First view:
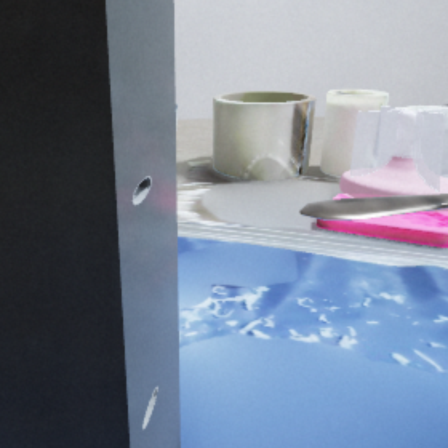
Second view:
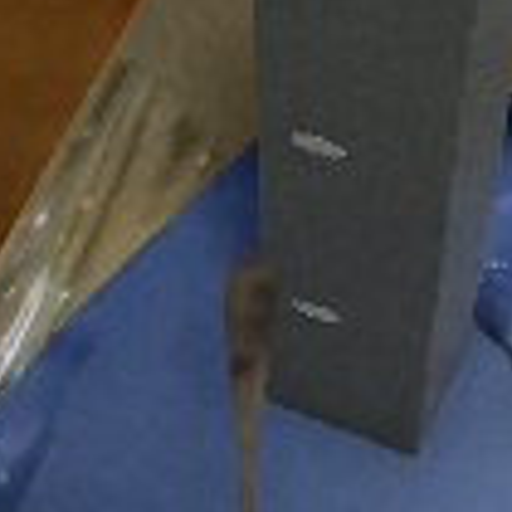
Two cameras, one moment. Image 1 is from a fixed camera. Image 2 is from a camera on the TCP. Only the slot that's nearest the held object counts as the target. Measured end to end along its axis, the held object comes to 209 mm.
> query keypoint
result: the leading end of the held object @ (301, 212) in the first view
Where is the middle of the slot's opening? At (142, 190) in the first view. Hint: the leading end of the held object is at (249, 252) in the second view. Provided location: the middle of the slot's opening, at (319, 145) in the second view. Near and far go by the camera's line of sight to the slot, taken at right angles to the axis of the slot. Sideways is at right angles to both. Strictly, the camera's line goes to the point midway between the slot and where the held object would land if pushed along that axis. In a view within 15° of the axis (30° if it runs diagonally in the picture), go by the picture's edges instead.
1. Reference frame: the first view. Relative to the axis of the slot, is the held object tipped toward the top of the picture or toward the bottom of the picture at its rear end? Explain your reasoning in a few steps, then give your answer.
Leading end at (301, 212)
20 mm back along its center line: (398, 204)
If it were straight, that would be at (422, 222)
The difference has a component of 16.1 px toward the top of the picture
At about 5.56 px/mm, that's 16.1 / 5.56 = 2.9 mm
Its rear end leans asin(2.9 / 20) = 8° that way, so its leading end points toward the bottom of the picture
So: Up

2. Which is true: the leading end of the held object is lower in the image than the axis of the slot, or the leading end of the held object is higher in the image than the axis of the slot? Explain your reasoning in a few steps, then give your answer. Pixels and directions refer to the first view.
Leading end at (301, 212), slot at (142, 190)
Gap along the axis ≈ 30.2 mm
Pushed straight in, it lands at (142, 200)
Its miss has a component of 10.7 px toward the bottom of the picture
Scale that way ≈ 5.07 px/mm
Offset = 10.7 / 5.07 = 2.1 mm
So: Lower

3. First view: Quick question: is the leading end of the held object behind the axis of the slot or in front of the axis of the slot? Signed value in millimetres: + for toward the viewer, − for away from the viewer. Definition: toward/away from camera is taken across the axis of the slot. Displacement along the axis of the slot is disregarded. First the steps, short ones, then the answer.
The first view: leading end at (301, 212), slot at (142, 190)
The second view: leading end at (249, 252), slot at (319, 145)
Let g be the gap along the axis, d the offset away from the first view's camera, and s the offset downward in the first view
s ≈ 2.1 mm
In the first view it looks 29.0 mm out along the axis: 0.95 g + 0.3 d = 29.0
In the second view it looks 0.6 mm across the axis (right is positive): 1.0 d + 0.05 s = 0.6
Solving: g = 30.4 mm, d = 0.5 mm
So: -0.5

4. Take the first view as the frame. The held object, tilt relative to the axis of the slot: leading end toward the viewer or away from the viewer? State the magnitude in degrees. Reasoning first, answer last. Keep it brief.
If it were straight, the held object would be seen about 92° from end-on
It's seen about 117° from end-on
Its rear end leans 117 - 92 = 25° away from the viewer, so its leading end points toward the viewer
So: 25° toward

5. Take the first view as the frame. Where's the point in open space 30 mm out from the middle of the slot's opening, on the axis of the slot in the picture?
(300, 201)

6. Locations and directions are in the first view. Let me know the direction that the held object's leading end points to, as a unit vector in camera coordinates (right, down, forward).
[-0.98, 0.06, -0.19]

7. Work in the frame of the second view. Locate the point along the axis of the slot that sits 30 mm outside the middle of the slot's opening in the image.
(251, 244)

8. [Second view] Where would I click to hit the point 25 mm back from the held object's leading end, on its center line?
(248, 360)

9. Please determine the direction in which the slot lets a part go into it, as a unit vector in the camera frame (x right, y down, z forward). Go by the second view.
[0.42, -0.65, 0.64]

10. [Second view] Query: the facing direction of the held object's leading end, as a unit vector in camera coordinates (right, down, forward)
[-0.03, -0.73, 0.68]

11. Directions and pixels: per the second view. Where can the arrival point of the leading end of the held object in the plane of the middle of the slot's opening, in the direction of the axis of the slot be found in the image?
(317, 152)
